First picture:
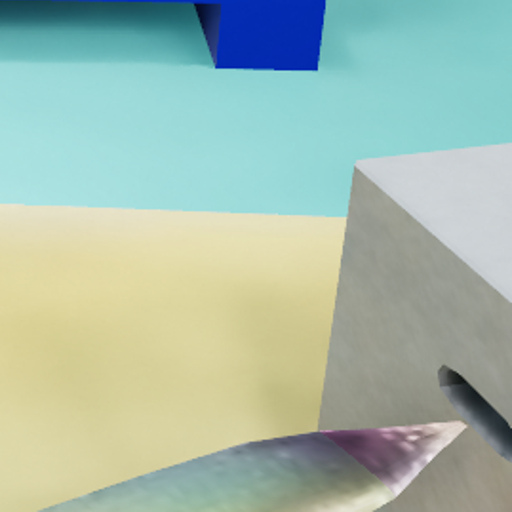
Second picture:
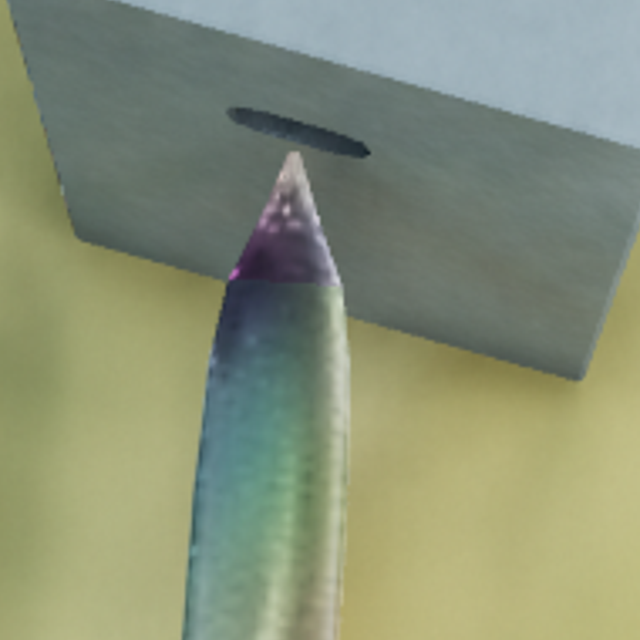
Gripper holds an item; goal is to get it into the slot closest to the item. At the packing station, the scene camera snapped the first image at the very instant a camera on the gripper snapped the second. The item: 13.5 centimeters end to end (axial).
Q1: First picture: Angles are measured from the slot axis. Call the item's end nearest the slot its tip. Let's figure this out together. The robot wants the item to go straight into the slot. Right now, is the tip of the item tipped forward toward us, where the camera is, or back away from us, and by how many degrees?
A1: Back away from us, 9 degrees.

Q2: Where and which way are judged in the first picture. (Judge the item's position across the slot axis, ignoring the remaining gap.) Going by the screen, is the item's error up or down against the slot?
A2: The error is down on the screen.

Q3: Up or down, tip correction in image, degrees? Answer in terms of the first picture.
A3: Down 9°

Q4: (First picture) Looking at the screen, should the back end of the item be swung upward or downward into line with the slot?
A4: upward

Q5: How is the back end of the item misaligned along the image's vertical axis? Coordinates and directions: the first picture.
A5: Tilted down
